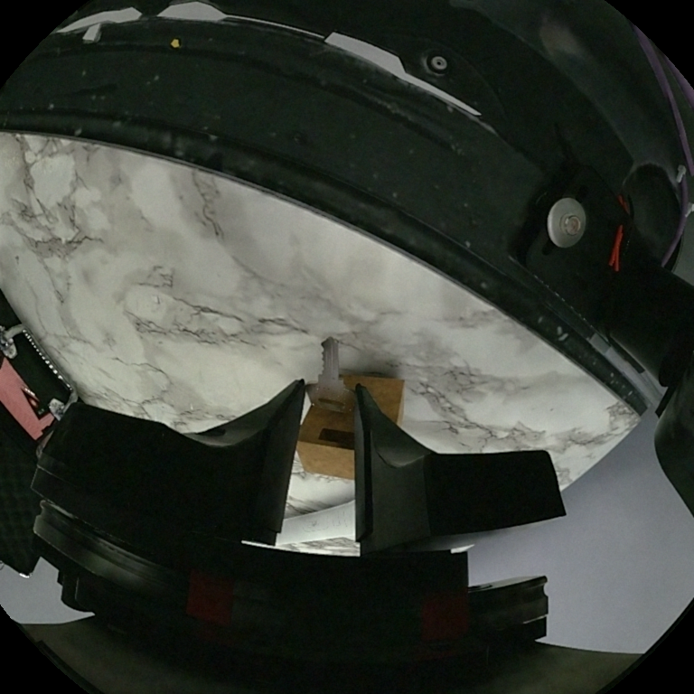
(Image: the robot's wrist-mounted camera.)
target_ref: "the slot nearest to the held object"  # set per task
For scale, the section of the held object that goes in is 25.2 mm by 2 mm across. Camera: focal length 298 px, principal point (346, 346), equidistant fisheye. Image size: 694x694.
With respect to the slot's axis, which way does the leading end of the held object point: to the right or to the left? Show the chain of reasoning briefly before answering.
Leading end at (331, 408)
50 mm back along its center line: (329, 340)
If it were straight, that would be at (316, 326)
The difference has a component of 11.6 px to the right
At about 2.39 px/mm, that's 11.6 / 2.39 = 4.9 mm
Its tail end leans asin(4.9 / 50) = 6° that way, so its leading end points to the left
So: left

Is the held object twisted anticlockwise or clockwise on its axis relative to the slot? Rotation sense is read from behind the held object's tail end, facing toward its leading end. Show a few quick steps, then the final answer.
Across its leading end, its midline runs from (312, 404) to (350, 412)
Matched to the slot, that would run from (312, 404) to (350, 413)
So it's rolled about 2° anticlockwise
So: anticlockwise

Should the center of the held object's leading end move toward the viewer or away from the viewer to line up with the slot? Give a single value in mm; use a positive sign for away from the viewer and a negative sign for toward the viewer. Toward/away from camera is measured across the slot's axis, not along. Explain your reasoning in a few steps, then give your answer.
Leading end at (331, 408), slot at (348, 437)
Gap along the axis ≈ 7.1 mm
Pushed straight in, it lands at (332, 417)
Its miss has a component of 22.7 px away from the viewer
Scale that way ≈ 1.41 px/mm
Offset = 22.7 / 1.41 = 16.1 mm
So: -16.1

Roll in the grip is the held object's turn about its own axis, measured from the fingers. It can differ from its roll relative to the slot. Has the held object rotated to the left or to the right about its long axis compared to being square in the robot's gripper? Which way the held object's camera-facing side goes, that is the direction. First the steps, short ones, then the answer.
Across its leading end, its midline runs from (312, 404) to (350, 412)
Square in the fingers, that would run from (311, 407) to (350, 409)
So it's rolled about 9° to the left
So: left

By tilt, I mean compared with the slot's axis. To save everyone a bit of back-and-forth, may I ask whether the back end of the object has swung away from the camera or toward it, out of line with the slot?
Toward

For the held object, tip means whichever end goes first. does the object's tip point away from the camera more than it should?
yes
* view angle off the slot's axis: 39°
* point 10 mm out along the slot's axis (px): (346, 425)
